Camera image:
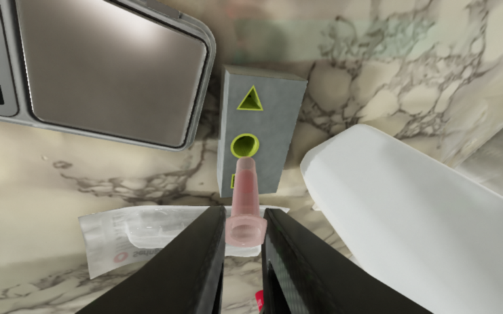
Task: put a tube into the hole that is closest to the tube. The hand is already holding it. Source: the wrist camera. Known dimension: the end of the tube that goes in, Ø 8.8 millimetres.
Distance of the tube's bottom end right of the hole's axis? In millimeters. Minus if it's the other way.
-2.7
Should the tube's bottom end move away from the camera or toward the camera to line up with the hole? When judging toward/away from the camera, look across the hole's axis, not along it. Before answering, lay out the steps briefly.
Leading end at x=246, y=163, hole at x=245, y=146
Gap along the axis ≈ 19.9 mm
Pushed straight in, it lands at x=236, y=140
Its miss has a component of 8.4 px toward the camera
Scale that way ≈ 1.64 px/mm
Offset = 8.4 / 1.64 = 5.1 mm
=> Away
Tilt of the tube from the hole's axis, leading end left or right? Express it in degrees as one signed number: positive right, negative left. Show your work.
Leading end at x=246, y=163
30 mm back along its center line: x=245, y=225
If it were straight, that would be at x=269, y=222
The difference has a component of 23.4 px left
At about 3.38 px/mm, that's 23.4 / 3.38 = 6.9 mm
Its back end leans asin(6.9 / 30) = 13° that way, so its leading end points right
=> 13
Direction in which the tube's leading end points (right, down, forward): [-0.02, -0.58, 0.81]
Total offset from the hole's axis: 5.8 mm
